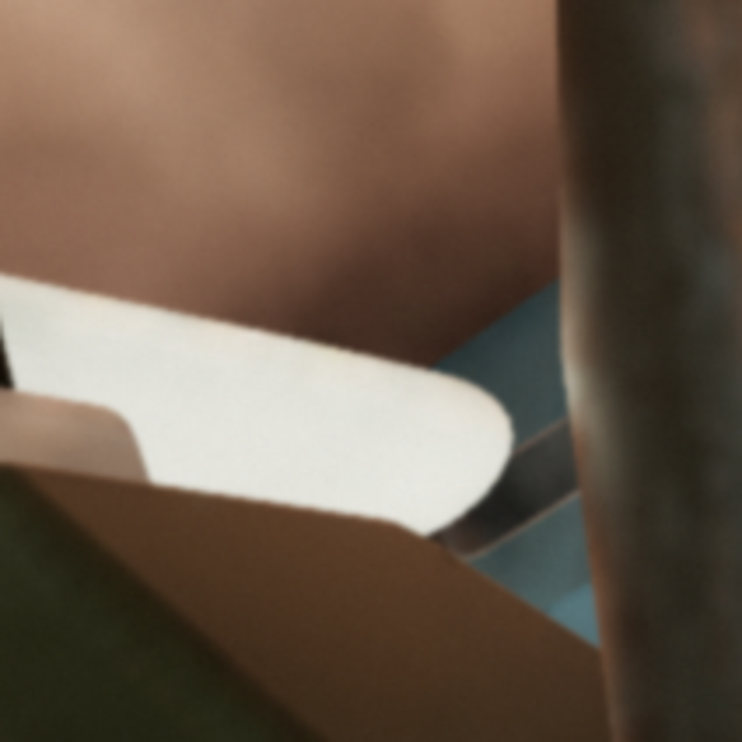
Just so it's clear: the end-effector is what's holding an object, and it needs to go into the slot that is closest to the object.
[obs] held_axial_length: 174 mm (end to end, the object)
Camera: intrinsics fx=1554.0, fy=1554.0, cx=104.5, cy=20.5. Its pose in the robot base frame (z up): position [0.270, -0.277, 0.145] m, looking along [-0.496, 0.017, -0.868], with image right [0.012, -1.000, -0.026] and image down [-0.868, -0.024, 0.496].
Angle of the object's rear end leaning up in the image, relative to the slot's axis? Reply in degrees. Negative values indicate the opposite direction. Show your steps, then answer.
Leading end at [475, 487]
50 mm back along its center line: [56, 372]
If it were straight, that would be at [108, 213]
The difference has a component of 153.9 px down in the image
At about 11.37 px/mm, that's 153.9 / 11.37 = 13.5 mm
Its rear end leans asin(13.5 / 50) = 16° that way, so its leading end points up in the image
Answer: -16
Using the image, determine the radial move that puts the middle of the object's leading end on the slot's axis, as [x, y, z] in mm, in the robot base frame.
[1.8, -1.6, -5.0]
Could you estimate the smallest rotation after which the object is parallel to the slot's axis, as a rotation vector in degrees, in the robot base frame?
[-11, 9, -10]
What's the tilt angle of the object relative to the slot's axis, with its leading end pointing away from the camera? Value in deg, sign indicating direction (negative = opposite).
8
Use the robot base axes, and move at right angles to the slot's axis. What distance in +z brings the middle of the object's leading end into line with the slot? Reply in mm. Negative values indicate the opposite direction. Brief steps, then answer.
Move down in the image ≈ -4.5 mm, along [-0.66, 0.58, 0.48]
Move away from the camera ≈ 3.2 mm, along [-0.36, 0.32, -0.88]
z: -4.5 × 0.48 + 3.2 × -0.88 = -5.0 mm
Answer: -5.0
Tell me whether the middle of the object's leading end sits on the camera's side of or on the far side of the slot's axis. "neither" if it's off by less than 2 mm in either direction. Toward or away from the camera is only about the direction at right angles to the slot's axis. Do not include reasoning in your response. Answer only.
camera's side
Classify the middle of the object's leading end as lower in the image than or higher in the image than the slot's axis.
lower
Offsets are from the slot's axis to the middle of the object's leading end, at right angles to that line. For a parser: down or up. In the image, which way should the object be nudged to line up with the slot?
up
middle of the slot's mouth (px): [535, 478]
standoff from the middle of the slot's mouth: 8.2 mm
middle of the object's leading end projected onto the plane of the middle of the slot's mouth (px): [528, 526]
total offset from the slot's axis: 5.5 mm
